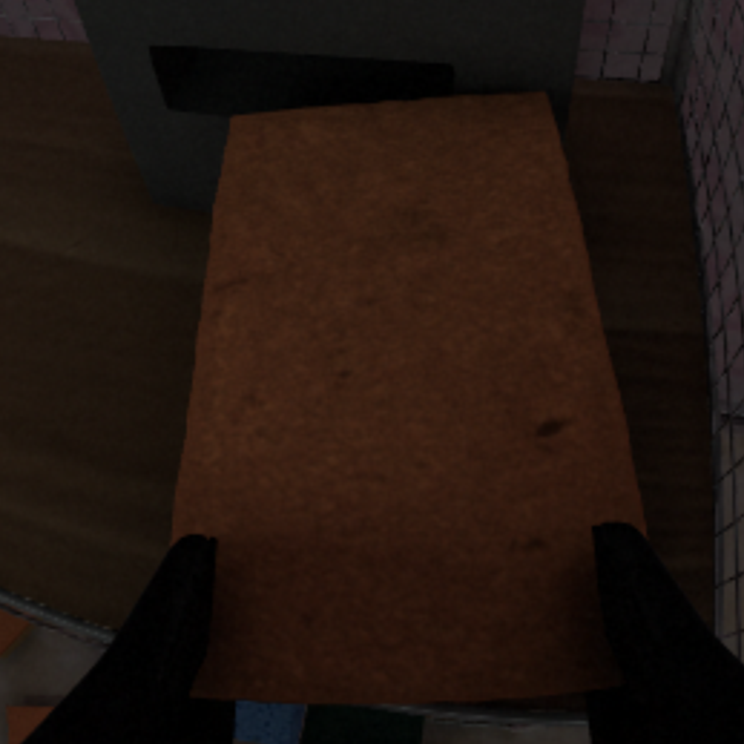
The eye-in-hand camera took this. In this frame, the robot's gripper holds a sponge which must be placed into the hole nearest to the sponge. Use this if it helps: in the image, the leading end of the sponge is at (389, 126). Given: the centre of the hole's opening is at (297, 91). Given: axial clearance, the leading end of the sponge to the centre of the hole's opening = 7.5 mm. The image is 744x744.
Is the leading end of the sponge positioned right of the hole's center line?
Yes
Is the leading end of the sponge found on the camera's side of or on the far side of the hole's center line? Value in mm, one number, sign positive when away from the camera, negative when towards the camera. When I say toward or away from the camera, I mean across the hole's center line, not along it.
-5.9
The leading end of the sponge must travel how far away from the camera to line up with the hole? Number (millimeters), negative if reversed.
5.9
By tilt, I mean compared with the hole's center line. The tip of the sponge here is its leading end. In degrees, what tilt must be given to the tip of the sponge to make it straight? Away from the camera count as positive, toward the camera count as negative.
-4°
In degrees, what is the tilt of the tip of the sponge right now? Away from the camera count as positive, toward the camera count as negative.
+4°
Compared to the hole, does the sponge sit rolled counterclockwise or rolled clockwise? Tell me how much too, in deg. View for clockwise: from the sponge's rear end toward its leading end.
Counterclockwise, 1°
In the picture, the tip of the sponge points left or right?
left
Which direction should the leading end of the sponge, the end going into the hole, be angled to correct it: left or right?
right
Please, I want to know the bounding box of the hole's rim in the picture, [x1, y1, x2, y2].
[144, 41, 454, 140]
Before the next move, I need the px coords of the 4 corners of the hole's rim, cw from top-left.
(144, 41), (454, 64), (453, 140), (168, 112)
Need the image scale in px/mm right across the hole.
4.4
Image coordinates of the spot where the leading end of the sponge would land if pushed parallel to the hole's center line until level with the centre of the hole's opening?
(395, 102)
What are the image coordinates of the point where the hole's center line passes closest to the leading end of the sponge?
(289, 114)
